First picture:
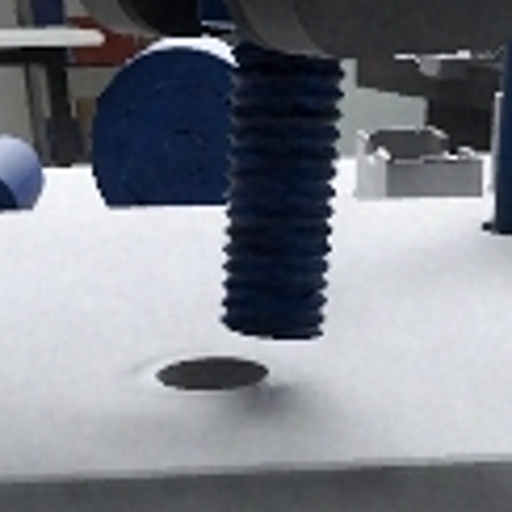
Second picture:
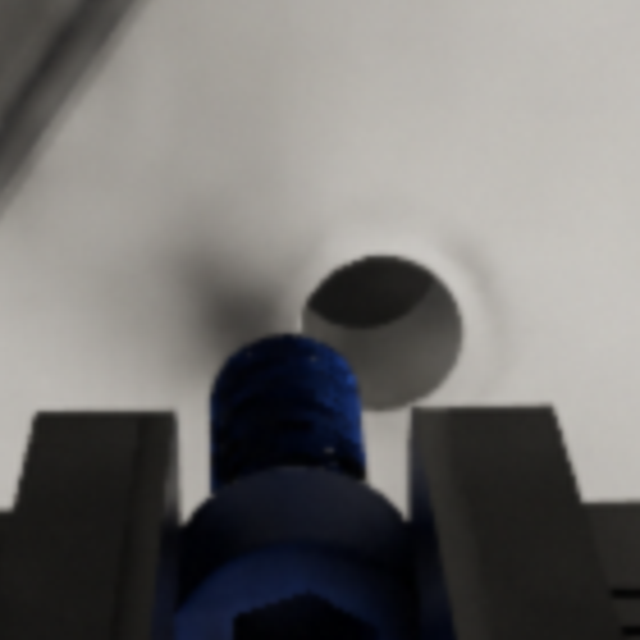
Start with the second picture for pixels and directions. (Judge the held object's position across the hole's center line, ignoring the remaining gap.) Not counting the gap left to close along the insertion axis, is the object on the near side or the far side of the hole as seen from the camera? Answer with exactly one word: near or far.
far
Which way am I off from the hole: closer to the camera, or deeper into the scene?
Deeper into the scene.
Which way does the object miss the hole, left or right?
left
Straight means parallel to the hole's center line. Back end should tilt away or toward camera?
toward
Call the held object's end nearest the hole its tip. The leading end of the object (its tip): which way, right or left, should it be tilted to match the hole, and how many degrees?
Left, 2°
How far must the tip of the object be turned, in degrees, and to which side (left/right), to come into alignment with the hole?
2 degrees, left
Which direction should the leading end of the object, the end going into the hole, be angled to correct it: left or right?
left
